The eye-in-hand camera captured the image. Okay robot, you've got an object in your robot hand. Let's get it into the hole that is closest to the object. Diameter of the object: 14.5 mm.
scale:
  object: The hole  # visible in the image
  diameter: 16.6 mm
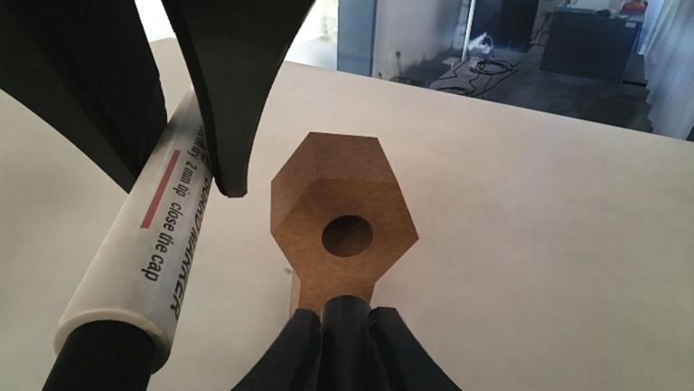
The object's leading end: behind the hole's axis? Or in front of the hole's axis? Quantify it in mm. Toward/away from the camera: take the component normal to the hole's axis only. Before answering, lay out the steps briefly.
Leading end at (346, 312), hole at (347, 236)
Gap along the axis ≈ 23.9 mm
Pushed straight in, it lands at (336, 258)
Its miss has a component of 18.8 px away from the viewer
Scale that way ≈ 2.41 px/mm
Offset = 18.8 / 2.41 = 7.8 mm
So: behind, 7.8 mm
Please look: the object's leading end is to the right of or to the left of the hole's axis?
left
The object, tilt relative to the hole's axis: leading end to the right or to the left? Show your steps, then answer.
Leading end at (346, 312)
20 mm back along its center line: (345, 375)
If it were straight, that would be at (357, 374)
The difference has a component of 12.2 px to the left
At about 4.1 px/mm, that's 12.2 / 4.1 = 3.0 mm
Its back end leans asin(3.0 / 20) = 9° that way, so its leading end points to the right
So: right
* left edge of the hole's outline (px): (321, 242)
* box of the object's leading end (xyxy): [321, 294, 372, 330]
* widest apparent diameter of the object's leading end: 51 px
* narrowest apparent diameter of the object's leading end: 36 px
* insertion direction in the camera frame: [-0.14, -0.53, 0.84]
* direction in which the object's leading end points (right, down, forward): [0.01, -0.53, 0.85]
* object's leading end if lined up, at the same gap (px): (359, 289)
